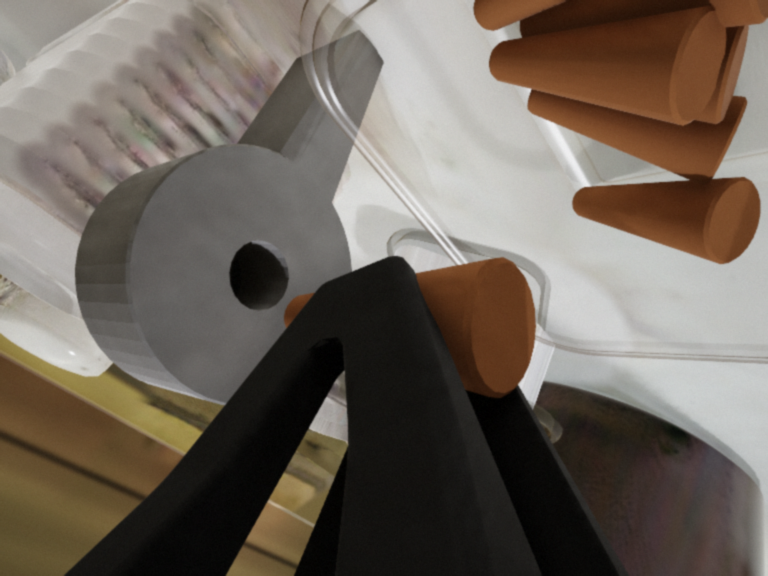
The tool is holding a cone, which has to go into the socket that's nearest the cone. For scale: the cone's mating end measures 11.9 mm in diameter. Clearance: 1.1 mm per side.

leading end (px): (298, 317)
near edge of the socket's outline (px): (229, 274)
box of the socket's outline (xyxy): [229, 240, 288, 310]
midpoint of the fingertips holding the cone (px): (403, 302)
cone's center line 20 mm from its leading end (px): (384, 321)
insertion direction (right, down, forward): [-0.74, 0.00, 0.68]
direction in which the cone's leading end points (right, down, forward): [-0.75, 0.01, 0.67]
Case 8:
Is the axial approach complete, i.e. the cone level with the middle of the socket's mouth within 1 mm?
no
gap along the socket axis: 18.8 mm
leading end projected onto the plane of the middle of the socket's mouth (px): (238, 313)
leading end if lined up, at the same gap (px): (321, 274)
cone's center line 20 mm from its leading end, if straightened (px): (383, 322)
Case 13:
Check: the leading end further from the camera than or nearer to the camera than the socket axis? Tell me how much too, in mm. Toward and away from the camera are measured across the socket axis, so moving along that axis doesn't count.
nearer, 5.0 mm
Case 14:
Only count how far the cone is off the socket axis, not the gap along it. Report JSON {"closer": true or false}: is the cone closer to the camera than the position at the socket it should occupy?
{"closer": true}
